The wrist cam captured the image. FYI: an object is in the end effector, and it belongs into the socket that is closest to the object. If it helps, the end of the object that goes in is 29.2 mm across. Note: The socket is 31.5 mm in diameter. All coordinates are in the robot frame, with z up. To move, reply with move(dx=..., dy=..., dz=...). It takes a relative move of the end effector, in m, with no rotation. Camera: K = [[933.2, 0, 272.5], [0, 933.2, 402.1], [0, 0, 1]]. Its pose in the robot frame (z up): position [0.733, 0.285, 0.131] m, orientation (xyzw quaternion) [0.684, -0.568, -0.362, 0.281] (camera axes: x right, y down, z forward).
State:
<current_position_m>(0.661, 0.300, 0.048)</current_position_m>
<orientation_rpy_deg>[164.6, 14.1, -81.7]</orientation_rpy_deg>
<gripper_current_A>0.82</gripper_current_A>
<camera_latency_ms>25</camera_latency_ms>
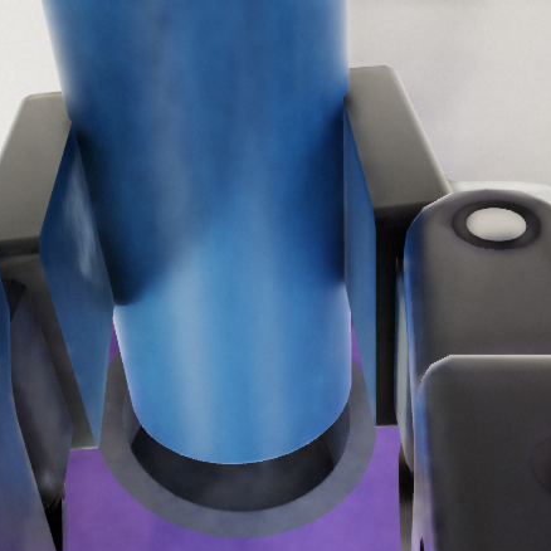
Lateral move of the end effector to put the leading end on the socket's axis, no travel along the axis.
move(dx=0.000, dy=0.000, dz=0.000)
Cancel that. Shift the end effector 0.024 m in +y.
move(dx=0.000, dy=0.024, dz=0.000)
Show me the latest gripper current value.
0.82 A
